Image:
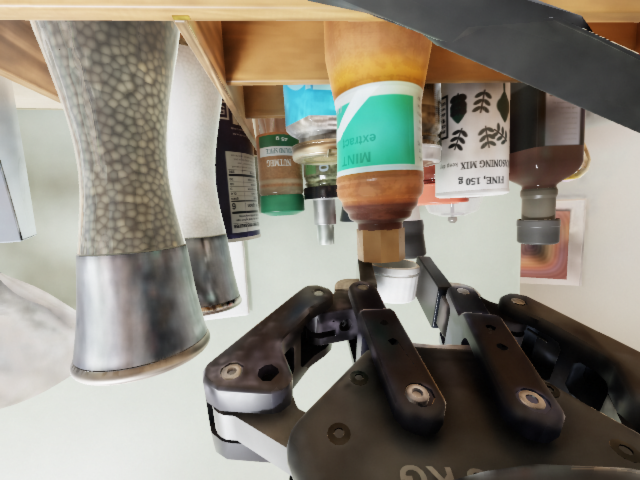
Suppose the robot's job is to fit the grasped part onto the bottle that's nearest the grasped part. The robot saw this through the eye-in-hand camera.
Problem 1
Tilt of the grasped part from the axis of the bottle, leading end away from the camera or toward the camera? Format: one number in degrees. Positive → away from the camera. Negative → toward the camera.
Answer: -1
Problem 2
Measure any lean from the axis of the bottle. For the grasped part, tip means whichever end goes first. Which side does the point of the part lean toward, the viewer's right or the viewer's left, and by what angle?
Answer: The viewer's right, 6°
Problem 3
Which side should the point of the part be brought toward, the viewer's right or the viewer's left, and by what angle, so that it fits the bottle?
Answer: The viewer's left, 6°
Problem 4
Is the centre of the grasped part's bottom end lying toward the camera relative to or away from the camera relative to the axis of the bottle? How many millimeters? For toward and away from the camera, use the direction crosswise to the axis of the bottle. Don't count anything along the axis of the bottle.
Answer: Can't tell exactly from this view: probably between 1.0 mm away and 14.0 mm away. A closer look or another angle would help.
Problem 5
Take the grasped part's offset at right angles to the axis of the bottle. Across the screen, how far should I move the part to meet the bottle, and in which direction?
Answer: 5.9 mm to the left
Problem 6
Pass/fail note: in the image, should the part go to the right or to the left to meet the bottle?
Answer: To the left
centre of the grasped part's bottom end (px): (392, 262)
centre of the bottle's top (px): (381, 258)
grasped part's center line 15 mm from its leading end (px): (390, 288)
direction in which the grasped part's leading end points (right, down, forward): [0.04, -0.99, -0.15]
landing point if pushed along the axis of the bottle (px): (392, 255)
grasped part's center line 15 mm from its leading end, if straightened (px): (393, 288)
